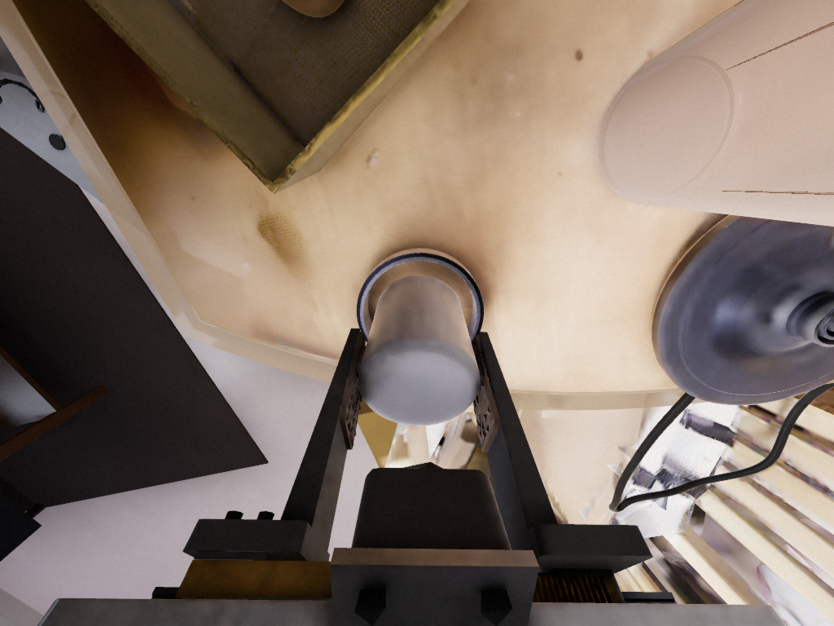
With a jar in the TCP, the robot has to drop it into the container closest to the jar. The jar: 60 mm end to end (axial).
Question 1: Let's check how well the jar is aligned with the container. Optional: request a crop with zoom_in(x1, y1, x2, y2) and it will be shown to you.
zoom_in(330, 160, 590, 420)
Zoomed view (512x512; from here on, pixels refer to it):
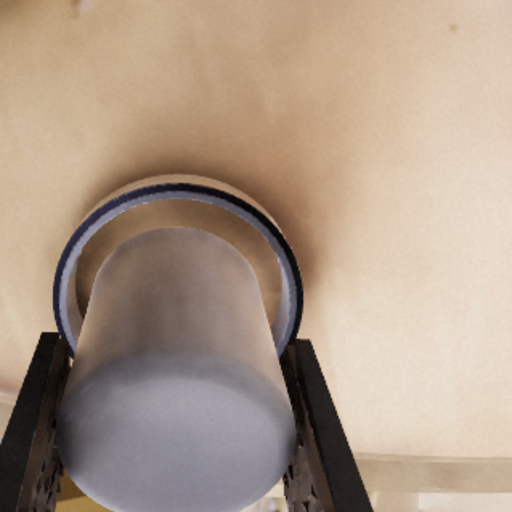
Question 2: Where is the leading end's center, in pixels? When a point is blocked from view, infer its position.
(175, 300)
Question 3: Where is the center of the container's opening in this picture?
(177, 309)
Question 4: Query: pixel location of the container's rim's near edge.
(182, 198)
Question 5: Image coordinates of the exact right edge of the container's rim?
(288, 314)
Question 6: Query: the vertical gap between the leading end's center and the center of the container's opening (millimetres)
7.3 mm
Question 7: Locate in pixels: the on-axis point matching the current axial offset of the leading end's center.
(176, 318)
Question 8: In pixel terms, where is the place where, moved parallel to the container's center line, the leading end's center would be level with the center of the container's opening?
(176, 291)
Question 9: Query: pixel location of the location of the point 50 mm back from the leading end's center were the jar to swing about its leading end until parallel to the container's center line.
(171, 390)
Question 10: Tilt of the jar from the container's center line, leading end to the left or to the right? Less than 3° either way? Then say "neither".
neither
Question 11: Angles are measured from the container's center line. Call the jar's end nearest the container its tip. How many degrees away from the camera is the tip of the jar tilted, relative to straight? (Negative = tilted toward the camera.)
-10°
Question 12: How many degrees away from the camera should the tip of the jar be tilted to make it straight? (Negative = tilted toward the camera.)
10°
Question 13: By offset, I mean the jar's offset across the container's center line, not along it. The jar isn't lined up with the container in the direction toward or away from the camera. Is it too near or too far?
Too near
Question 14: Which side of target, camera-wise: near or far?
Near.
